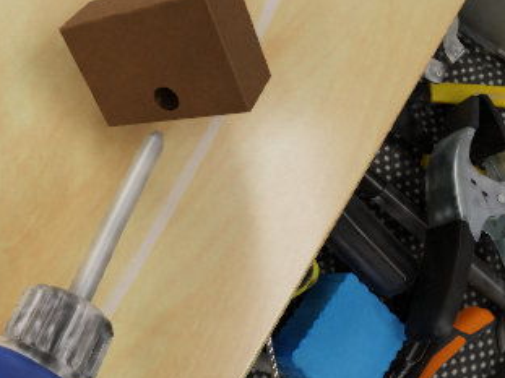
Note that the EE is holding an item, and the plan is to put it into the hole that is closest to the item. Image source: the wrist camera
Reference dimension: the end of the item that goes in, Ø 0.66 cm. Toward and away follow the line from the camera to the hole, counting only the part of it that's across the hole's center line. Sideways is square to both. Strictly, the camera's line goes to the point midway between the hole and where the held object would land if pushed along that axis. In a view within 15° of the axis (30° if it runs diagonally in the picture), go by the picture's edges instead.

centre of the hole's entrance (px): x=166, y=99
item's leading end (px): x=158, y=134
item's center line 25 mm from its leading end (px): x=123, y=199
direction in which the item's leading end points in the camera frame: [0.42, -0.72, 0.55]
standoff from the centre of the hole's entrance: 14.6 mm
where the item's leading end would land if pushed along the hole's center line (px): x=178, y=106
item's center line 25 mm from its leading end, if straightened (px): x=119, y=188
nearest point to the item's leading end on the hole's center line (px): x=145, y=126
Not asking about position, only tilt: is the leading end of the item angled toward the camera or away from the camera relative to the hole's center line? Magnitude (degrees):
toward, 7°
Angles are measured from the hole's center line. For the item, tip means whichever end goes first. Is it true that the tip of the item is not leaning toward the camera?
No
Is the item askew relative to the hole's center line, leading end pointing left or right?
left
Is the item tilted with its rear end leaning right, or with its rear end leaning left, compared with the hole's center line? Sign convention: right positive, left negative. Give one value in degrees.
7
